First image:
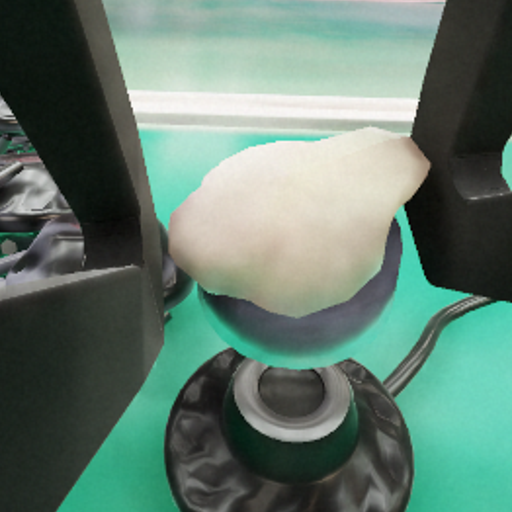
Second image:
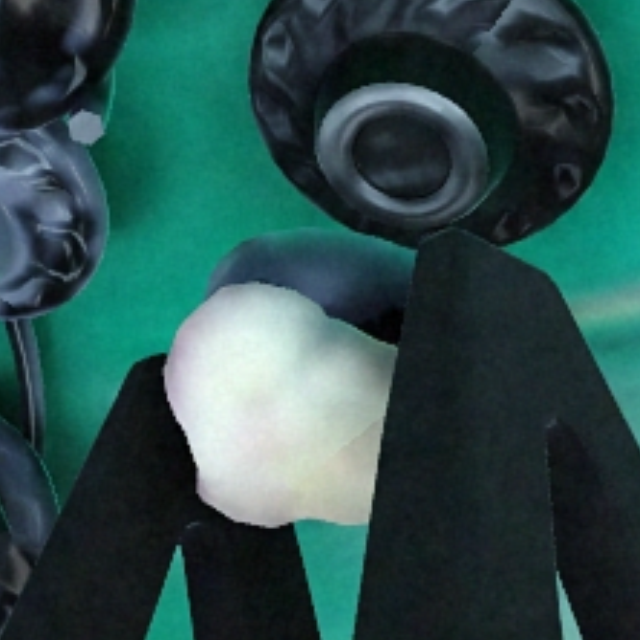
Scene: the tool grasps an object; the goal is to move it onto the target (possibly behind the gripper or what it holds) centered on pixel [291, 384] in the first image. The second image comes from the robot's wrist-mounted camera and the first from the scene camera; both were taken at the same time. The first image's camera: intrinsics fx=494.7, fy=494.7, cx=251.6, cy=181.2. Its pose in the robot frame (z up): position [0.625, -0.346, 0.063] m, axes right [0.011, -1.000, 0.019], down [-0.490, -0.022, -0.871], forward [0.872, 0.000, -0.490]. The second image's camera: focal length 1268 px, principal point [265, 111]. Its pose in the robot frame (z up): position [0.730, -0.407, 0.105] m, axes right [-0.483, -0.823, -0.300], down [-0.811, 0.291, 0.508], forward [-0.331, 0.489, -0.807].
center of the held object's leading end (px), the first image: [294, 276]
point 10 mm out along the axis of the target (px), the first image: [295, 338]
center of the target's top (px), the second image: [400, 161]
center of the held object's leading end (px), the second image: [343, 319]
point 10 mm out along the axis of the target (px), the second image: [378, 217]
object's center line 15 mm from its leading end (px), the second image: [309, 468]
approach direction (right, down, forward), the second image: [0.30, -0.51, 0.81]
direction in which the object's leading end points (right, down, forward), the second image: [0.22, -0.69, 0.68]
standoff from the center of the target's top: 22.9 mm
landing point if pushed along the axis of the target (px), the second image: [398, 178]
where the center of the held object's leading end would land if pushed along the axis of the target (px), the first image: [285, 394]
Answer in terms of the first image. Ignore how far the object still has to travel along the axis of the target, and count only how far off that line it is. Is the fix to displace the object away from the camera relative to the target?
Yes
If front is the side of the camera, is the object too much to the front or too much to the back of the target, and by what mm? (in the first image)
Too much to the front, 1.9 mm.
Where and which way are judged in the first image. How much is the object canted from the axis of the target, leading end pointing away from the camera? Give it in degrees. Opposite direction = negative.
13.5
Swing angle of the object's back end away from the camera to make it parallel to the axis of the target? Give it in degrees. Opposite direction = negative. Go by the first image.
13.5
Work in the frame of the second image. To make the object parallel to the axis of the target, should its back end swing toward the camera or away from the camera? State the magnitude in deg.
toward, 11.5 degrees
